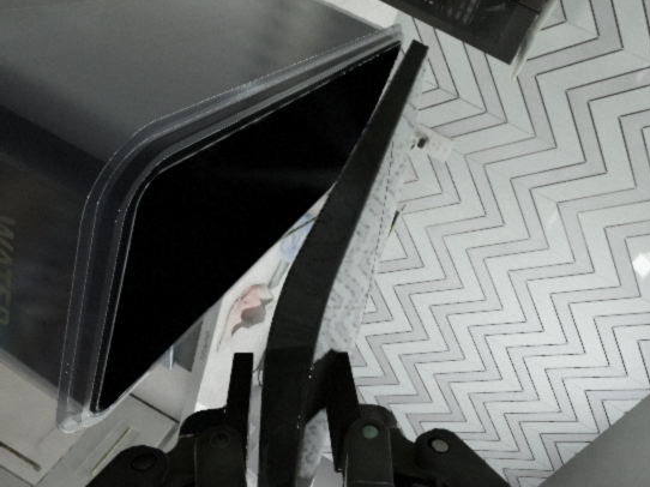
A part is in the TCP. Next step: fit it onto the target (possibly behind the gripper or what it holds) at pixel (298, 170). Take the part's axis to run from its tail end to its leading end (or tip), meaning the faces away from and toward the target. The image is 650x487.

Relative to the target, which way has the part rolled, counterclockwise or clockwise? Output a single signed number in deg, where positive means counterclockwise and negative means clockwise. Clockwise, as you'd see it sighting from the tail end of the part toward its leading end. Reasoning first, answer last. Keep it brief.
Across its leading end, its midline runs from (346, 305) to (378, 102)
Matched to the target, that would run from (344, 310) to (379, 100)
So it's rolled about 4° counterclockwise
Answer: 4
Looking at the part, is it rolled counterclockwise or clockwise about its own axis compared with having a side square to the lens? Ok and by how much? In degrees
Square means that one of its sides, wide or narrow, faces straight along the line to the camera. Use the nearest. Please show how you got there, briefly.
Across its leading end, its midline runs from (346, 305) to (378, 102)
Square to the camera, that would run from (333, 335) to (387, 98)
So it's rolled about 34° counterclockwise
Answer: 34° counterclockwise
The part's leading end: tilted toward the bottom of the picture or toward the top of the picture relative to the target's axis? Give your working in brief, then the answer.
Leading end at (360, 216)
10 mm back along its center line: (378, 220)
If it were straight, that would be at (376, 224)
The difference has a component of 4.8 px toward the top of the picture
At about 1.83 px/mm, that's 4.8 / 1.83 = 2.6 mm
Its tail end leans asin(2.6 / 10) = 15° that way, so its leading end points toward the bottom of the picture
Answer: Down
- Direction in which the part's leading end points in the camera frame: [-0.97, -0.22, 0.07]
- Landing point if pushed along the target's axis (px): (293, 180)
